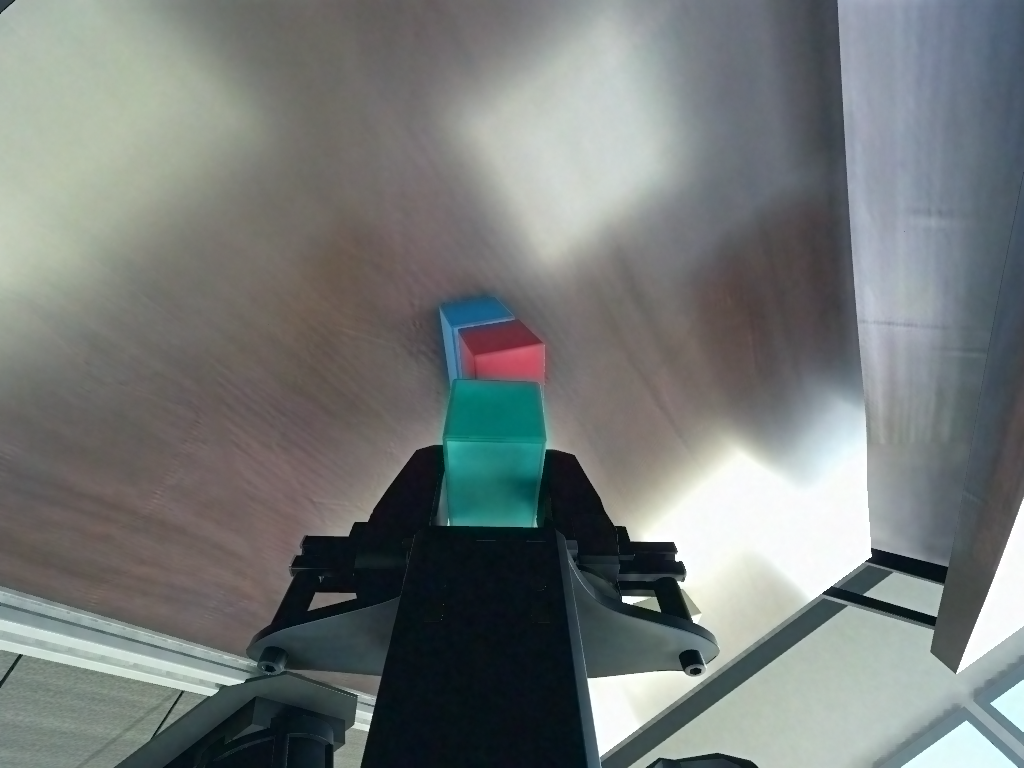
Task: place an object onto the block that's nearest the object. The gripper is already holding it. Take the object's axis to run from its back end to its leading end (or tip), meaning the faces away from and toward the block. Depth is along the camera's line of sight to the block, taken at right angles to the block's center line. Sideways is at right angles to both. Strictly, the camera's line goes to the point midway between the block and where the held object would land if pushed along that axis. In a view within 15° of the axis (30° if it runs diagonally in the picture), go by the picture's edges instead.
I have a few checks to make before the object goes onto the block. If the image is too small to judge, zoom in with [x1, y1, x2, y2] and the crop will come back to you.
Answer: [310, 300, 560, 550]
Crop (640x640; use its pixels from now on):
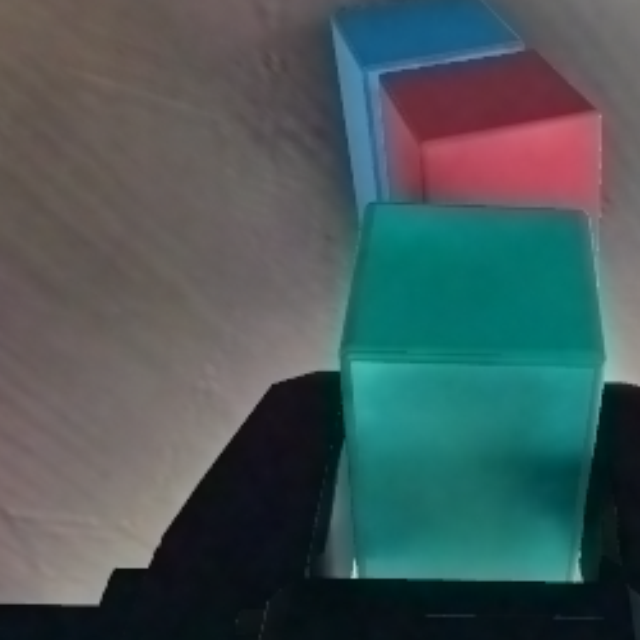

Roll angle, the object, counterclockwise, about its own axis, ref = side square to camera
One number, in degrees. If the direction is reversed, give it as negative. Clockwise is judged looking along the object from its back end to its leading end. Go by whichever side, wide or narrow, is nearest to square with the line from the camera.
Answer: 0

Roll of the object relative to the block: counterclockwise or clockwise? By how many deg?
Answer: 2° clockwise

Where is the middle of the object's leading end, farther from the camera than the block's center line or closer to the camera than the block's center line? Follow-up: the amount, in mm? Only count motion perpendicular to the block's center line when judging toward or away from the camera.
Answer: 5.2 mm closer

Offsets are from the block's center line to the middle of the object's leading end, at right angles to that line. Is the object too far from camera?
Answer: No
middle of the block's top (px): (519, 293)
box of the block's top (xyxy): [420, 109, 608, 455]
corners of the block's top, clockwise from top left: (420, 140), (608, 109), (598, 415), (441, 455)
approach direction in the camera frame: [-0.33, -0.47, 0.82]
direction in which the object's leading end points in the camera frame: [-0.01, -0.63, 0.78]
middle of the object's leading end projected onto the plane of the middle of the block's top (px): (444, 306)
